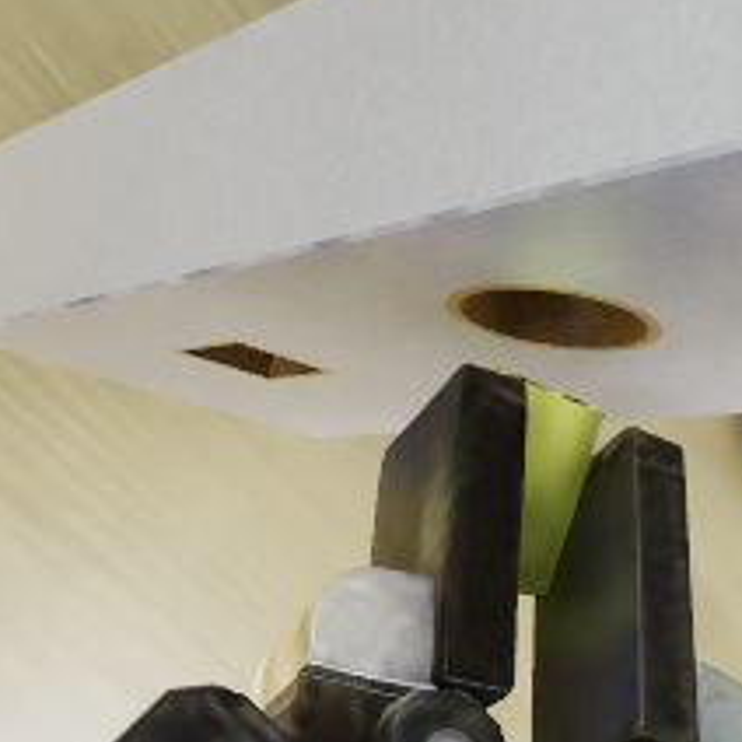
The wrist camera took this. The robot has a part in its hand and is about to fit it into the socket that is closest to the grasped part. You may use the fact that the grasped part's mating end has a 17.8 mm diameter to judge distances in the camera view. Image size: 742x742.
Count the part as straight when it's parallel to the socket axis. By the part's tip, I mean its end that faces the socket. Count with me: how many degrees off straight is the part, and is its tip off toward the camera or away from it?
15 degrees, toward the camera.
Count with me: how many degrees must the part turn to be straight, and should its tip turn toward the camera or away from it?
15 degrees, away from the camera.
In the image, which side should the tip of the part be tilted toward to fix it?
Left
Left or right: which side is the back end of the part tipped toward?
Left
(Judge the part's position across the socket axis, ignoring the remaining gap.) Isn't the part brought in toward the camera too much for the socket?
No
